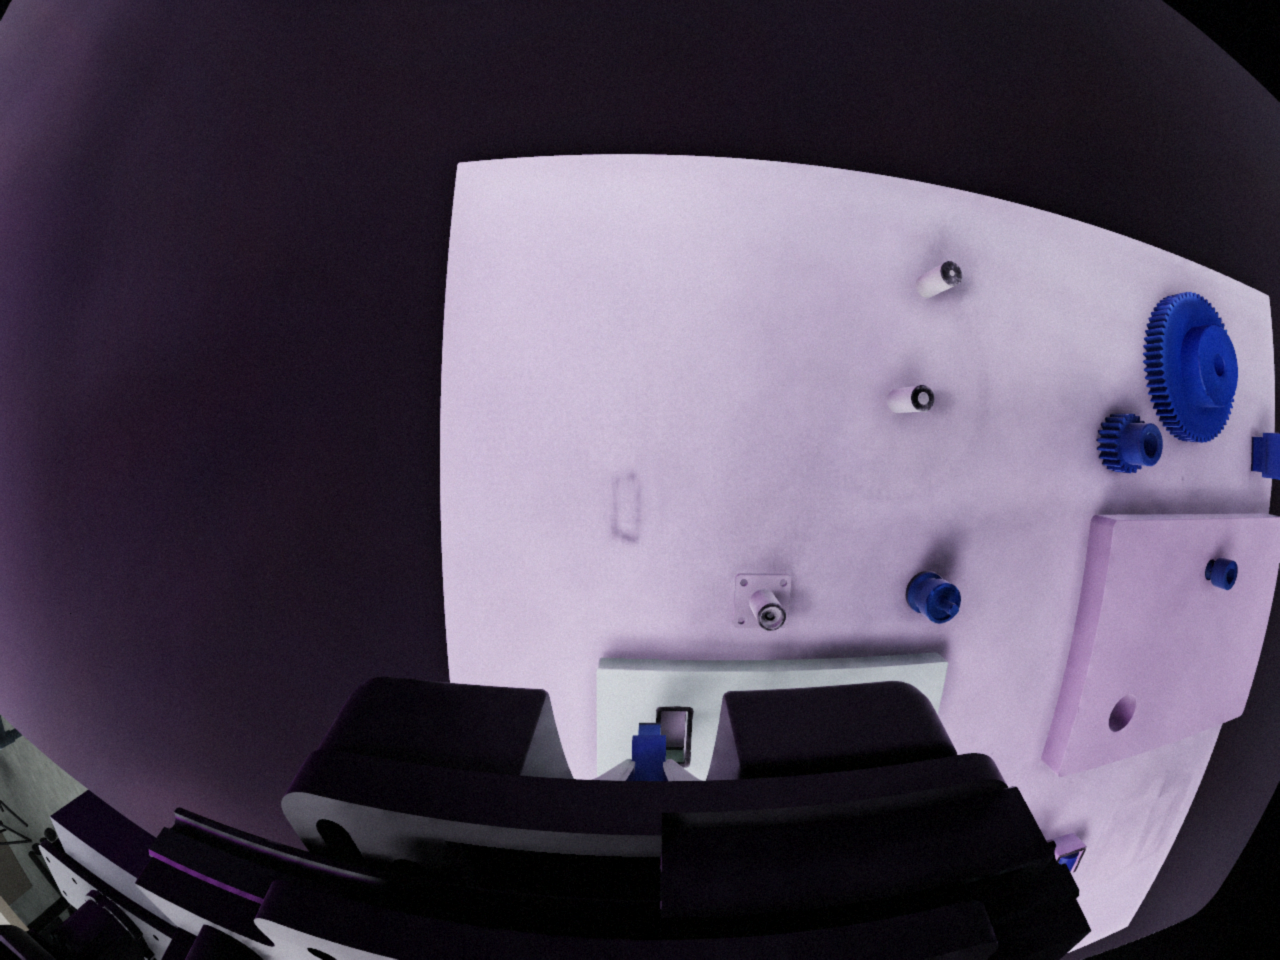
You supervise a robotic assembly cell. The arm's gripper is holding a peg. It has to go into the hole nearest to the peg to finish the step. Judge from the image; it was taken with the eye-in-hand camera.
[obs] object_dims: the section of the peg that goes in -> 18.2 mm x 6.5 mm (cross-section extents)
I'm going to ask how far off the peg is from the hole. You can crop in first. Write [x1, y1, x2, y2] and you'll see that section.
[590, 680, 710, 800]
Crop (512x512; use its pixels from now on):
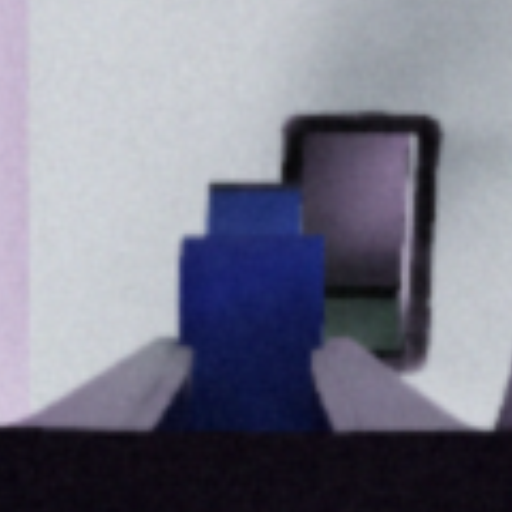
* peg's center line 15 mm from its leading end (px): (252, 414)

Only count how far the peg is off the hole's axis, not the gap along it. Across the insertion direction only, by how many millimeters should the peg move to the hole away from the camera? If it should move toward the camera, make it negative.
+2.8 mm

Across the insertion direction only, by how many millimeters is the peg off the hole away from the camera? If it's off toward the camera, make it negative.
-2.8 mm

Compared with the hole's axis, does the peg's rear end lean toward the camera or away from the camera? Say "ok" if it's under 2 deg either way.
away

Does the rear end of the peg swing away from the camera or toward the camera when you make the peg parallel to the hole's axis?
toward
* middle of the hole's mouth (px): (355, 247)
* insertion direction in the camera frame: [0.02, -0.09, 1.00]
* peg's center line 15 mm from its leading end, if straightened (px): (255, 402)
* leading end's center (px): (256, 285)
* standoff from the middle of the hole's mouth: 9.7 mm
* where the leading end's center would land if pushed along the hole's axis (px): (257, 219)
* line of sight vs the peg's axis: 36 deg
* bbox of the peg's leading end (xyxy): [208, 181, 302, 383]
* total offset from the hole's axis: 7.7 mm
